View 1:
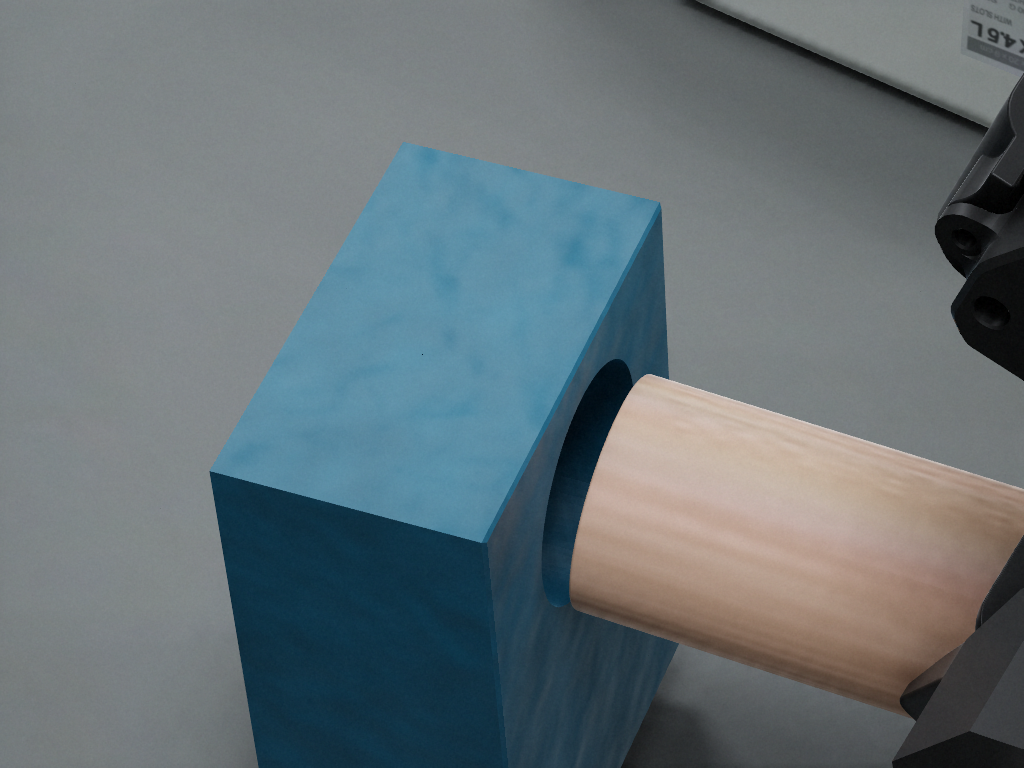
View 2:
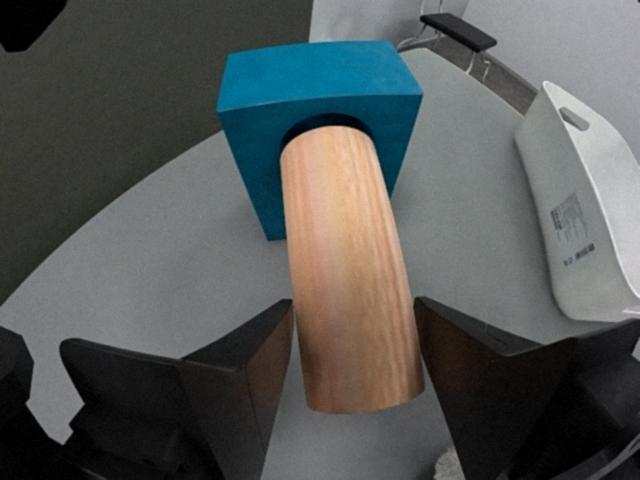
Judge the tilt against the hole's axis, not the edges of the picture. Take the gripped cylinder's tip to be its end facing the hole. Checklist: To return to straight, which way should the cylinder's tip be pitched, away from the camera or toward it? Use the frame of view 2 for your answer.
The tip should be pitched 5.2° away from the camera.

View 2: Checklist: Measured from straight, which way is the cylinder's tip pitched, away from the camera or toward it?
The tip is pitched 5.2° toward the camera.

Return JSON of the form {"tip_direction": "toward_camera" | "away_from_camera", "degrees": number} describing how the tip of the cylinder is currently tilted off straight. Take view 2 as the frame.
{"tip_direction": "toward_camera", "degrees": 5.2}
